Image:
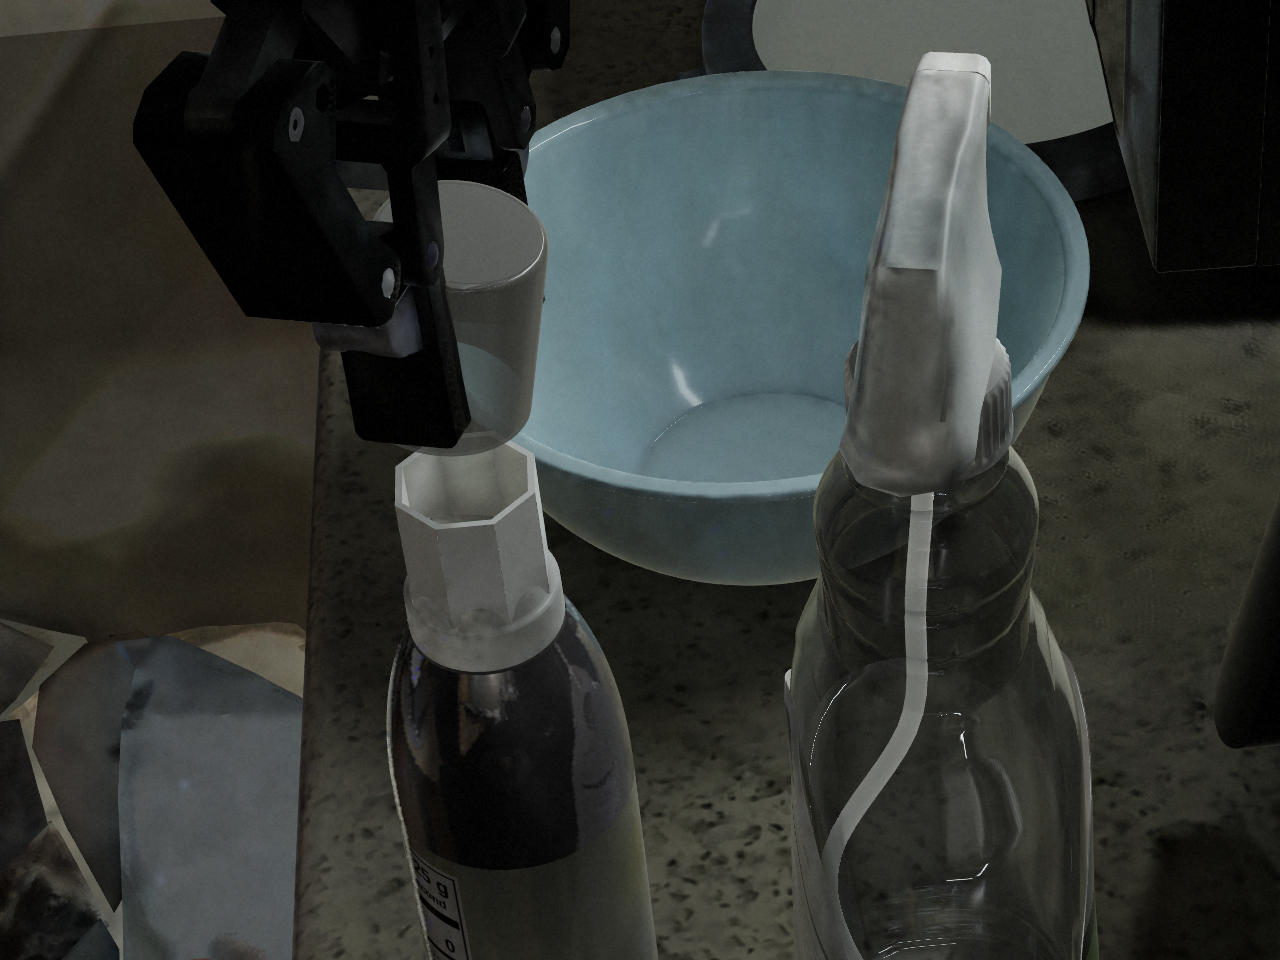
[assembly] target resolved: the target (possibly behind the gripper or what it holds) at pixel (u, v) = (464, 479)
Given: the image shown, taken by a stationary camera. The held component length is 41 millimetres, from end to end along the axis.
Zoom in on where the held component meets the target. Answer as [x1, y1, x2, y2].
[230, 120, 770, 660]
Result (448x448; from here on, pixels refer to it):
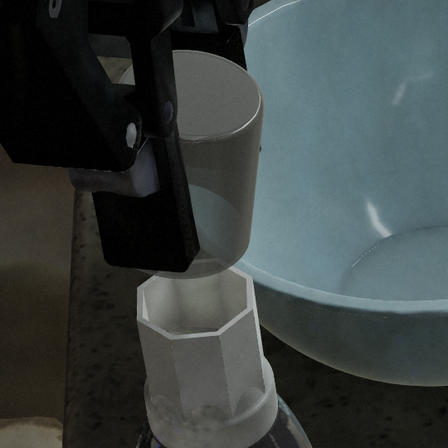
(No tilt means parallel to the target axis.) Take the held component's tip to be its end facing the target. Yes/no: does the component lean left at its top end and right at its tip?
no
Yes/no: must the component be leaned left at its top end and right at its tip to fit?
yes
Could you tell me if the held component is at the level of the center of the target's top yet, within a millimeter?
no
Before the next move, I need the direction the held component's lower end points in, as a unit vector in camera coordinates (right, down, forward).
[-0.13, 0.74, 0.66]
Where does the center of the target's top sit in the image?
(194, 298)
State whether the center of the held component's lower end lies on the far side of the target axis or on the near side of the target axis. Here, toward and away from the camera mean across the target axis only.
far side
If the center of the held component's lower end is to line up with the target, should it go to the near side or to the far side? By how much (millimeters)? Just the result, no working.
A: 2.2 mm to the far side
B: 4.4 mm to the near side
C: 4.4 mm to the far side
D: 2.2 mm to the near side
D
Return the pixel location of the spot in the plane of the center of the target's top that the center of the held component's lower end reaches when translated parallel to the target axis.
(185, 293)
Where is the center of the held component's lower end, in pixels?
(175, 228)
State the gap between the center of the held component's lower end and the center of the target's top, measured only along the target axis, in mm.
20.8 mm
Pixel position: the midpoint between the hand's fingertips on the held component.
(187, 213)
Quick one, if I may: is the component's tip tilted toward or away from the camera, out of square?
Away
